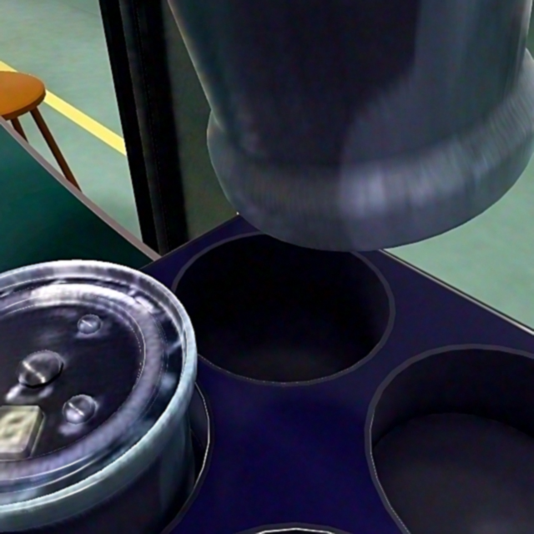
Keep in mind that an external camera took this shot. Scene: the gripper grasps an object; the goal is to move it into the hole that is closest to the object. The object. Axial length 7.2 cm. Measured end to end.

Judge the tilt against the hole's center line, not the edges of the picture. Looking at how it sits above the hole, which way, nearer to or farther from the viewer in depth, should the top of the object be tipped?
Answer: Away from the viewer
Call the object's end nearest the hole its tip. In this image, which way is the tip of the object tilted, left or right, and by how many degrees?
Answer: Right, 13.0 degrees
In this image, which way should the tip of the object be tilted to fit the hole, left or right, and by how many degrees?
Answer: Left, 13.0 degrees
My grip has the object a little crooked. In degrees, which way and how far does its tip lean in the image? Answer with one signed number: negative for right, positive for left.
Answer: -13.0°
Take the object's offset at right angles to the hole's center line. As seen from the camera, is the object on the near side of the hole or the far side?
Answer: near
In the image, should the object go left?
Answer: Yes
